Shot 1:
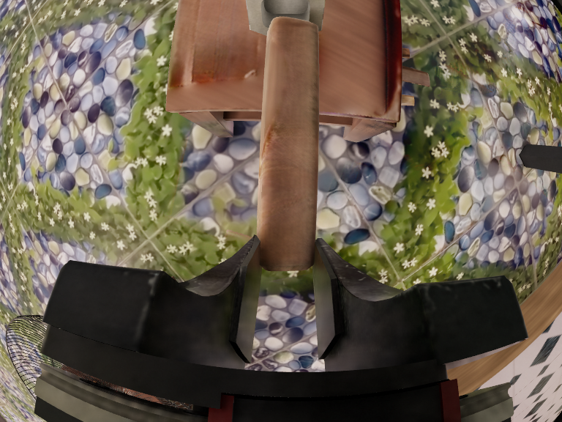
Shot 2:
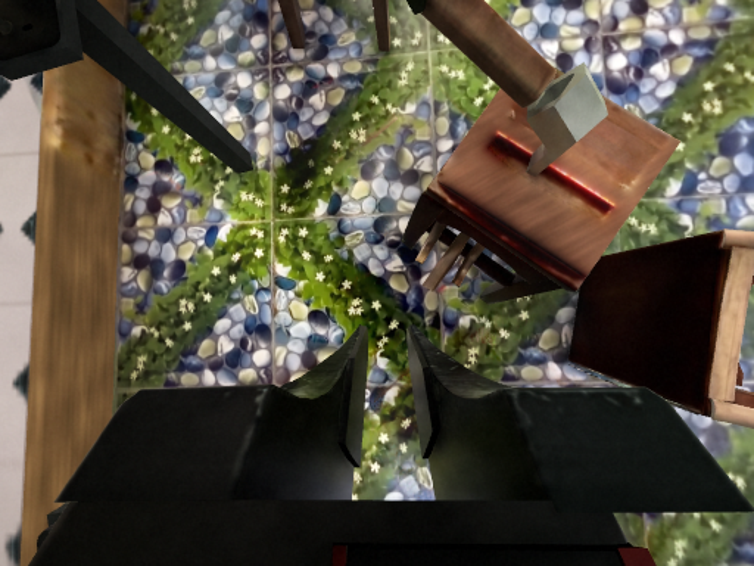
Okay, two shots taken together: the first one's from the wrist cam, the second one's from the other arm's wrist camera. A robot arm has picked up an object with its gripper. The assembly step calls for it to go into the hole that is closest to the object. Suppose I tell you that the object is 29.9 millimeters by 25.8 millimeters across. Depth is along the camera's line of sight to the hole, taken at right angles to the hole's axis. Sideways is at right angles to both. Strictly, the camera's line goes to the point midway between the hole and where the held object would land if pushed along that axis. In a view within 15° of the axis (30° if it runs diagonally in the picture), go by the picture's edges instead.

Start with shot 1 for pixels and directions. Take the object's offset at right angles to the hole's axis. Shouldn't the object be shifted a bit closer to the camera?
Yes

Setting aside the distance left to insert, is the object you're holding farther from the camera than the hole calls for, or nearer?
Farther

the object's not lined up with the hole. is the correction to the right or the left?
to the left

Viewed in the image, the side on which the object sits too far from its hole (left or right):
Right

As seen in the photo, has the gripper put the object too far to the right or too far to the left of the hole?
It has put it too far to the right.

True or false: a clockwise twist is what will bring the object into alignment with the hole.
False

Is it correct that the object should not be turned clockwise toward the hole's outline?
Yes

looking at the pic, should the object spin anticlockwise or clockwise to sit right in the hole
anticlockwise

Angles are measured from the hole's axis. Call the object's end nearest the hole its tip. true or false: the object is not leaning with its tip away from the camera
true

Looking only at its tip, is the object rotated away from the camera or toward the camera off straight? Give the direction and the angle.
Toward the camera, 12.9°

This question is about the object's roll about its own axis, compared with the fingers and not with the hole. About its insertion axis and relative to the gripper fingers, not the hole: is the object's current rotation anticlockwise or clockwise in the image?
clockwise

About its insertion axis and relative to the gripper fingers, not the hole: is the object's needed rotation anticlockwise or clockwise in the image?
anticlockwise
